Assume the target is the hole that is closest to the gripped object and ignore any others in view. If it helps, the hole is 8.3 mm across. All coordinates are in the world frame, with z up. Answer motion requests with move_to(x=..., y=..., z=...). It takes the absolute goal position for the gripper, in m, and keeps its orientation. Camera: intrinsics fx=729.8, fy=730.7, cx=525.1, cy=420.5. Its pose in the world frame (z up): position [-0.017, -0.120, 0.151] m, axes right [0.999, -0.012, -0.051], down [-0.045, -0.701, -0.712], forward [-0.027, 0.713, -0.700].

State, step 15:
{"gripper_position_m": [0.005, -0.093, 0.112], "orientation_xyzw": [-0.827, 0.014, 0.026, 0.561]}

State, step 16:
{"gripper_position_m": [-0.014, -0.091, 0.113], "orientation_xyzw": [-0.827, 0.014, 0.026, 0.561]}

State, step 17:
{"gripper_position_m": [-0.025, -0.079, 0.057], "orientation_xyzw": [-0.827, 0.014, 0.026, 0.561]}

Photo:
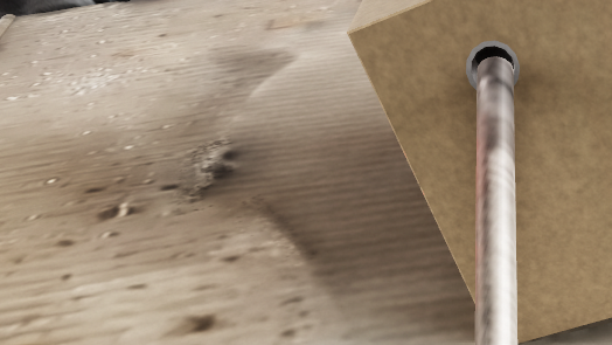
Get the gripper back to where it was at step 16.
move_to(x=-0.014, y=-0.091, z=0.113)
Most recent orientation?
[-0.827, 0.014, 0.026, 0.561]
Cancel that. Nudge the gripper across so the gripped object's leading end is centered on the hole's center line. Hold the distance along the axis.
move_to(x=-0.026, y=-0.079, z=0.057)
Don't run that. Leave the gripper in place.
move_to(x=-0.025, y=-0.079, z=0.057)
